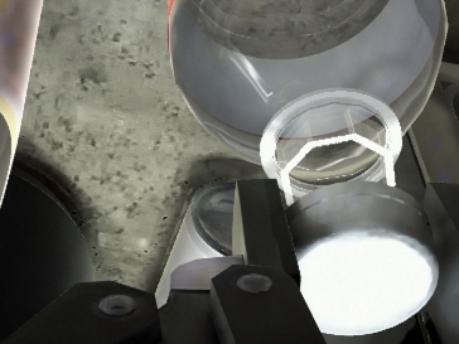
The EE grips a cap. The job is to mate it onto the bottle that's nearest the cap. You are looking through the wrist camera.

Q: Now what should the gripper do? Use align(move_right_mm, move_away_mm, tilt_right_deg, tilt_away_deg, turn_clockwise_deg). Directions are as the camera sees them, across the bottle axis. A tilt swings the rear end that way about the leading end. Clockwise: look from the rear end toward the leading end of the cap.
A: align(0.6, 2.2, 1, 1, 0)
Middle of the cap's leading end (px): [349, 238]
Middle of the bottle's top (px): [338, 179]
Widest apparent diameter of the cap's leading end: 160 px
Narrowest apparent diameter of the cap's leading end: 109 px
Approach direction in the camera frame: [-0.04, -0.62, 0.79]
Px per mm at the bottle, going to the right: 5.2
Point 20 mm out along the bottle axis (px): [356, 254]
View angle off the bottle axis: 43°
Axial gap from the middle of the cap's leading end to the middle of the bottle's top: 18 mm
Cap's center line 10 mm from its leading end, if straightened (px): [359, 280]
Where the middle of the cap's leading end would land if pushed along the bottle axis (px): [333, 172]
